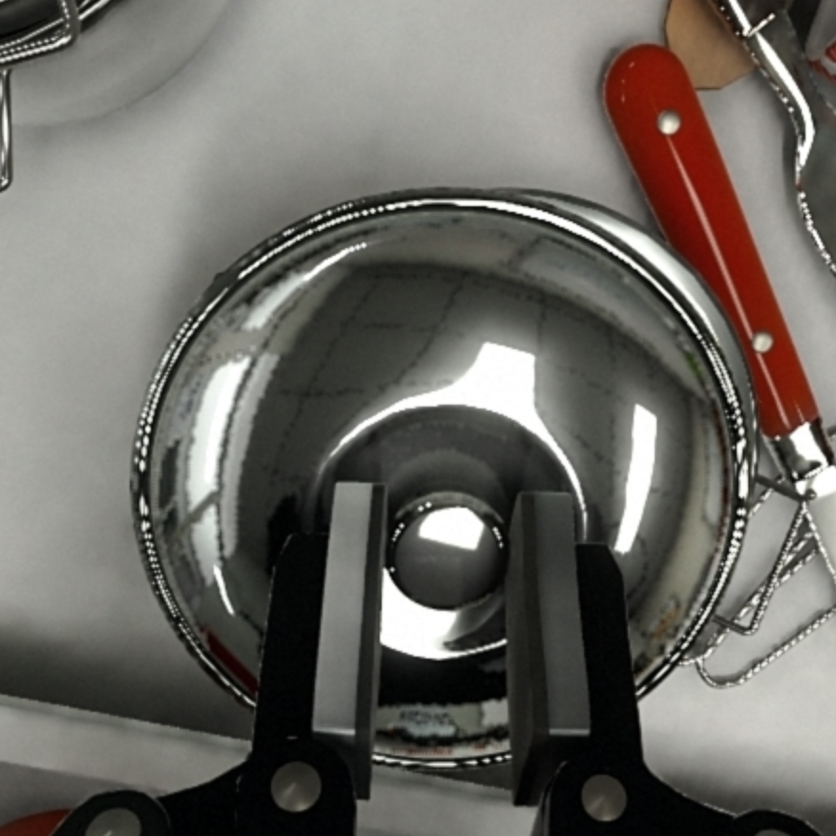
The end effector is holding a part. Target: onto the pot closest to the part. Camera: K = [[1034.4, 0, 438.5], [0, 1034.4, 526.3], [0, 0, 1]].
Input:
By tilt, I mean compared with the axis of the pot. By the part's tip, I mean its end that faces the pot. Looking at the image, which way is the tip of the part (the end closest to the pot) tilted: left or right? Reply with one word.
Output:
right
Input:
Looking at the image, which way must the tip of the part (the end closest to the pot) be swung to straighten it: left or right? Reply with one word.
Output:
left
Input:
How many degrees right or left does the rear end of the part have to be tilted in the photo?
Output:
2° right.
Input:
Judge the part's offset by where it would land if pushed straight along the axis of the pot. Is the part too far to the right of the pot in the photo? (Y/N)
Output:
N
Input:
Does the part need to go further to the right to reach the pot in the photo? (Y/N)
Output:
Y
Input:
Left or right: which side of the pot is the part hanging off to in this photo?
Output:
left
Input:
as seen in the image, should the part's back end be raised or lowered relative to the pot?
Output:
it should be raised.
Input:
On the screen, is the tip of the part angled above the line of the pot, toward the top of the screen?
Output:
Yes
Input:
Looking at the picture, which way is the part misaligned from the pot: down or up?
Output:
Down
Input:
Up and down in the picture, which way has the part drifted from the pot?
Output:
Down
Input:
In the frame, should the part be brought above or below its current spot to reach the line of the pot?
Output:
Above
